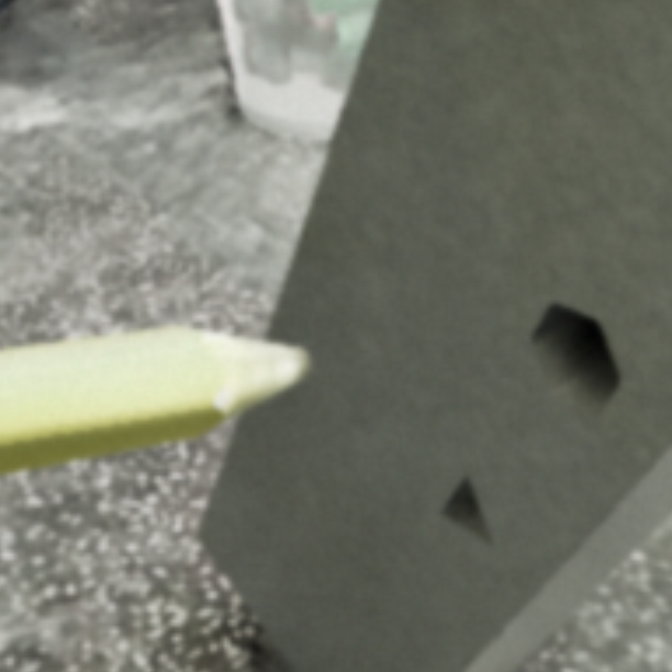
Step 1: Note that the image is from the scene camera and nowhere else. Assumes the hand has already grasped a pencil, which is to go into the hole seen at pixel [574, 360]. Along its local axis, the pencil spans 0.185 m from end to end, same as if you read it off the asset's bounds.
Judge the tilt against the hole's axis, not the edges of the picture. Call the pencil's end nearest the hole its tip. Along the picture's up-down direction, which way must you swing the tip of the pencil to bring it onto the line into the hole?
Upward

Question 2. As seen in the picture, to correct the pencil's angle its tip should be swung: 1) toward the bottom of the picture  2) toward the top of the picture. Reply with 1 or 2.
2

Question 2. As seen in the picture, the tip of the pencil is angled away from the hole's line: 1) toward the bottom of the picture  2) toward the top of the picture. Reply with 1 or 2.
1

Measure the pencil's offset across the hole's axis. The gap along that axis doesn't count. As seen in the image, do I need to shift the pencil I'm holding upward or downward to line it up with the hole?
downward

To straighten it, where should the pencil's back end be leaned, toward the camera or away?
It should be leaned away from the camera.

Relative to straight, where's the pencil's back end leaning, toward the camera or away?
It's leaning toward the camera.

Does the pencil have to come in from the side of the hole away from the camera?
Yes

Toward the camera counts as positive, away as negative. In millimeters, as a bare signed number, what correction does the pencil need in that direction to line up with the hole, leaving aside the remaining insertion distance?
2.9
